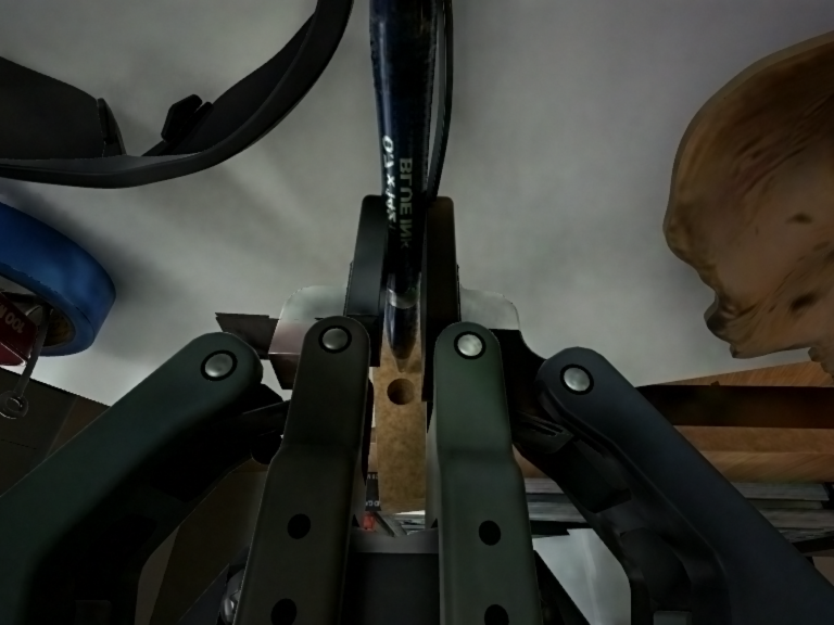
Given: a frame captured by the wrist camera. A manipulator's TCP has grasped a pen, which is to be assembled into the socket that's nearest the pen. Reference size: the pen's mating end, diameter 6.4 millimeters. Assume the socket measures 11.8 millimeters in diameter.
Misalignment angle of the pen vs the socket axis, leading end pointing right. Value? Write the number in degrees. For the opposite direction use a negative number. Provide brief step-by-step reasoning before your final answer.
Leading end at [401, 370]
50 mm back along its center line: [402, 297]
If it were straight, that would be at [399, 297]
The difference has a component of 2.9 px right
At about 3.21 px/mm, that's 2.9 / 3.21 = 0.9 mm
Its rear end leans asin(0.9 / 50) = 1° that way, so its leading end points left
Answer: -1
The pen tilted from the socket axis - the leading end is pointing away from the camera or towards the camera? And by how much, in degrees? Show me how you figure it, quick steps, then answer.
Leading end at [401, 370]
50 mm back along its center line: [402, 297]
If it were straight, that would be at [399, 297]
The difference has a component of 0.5 px towards the camera
At about 2.58 px/mm, that's 0.5 / 2.58 = 0.2 mm
Its rear end leans asin(0.2 / 50) = 0° that way
Answer: 0 degrees
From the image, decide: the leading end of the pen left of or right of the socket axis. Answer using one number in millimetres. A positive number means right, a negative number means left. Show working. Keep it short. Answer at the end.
Leading end at [401, 370], socket at [401, 391]
Gap along the axis ≈ 5.0 mm
Pushed straight in, it lands at [401, 375]
Its miss has a component of 1.0 px right
Scale that way ≈ 2.41 px/mm
Offset = 1.0 / 2.41 = 0.4 mm
Answer: +0.4
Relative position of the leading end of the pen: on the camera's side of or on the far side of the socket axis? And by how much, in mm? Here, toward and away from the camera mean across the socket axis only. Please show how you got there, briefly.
Leading end at [401, 370], socket at [401, 391]
Gap along the axis ≈ 5.0 mm
Pushed straight in, it lands at [401, 375]
Its miss has a component of 15.8 px away from the camera
Scale that way ≈ 2.21 px/mm
Offset = 15.8 / 2.21 = 7.1 mm
Answer: 7.1 mm to the far side
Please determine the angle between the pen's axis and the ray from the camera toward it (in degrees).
26
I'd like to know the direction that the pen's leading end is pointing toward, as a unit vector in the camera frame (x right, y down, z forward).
[-0.03, 0.56, 0.82]
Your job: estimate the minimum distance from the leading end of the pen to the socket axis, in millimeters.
7.2
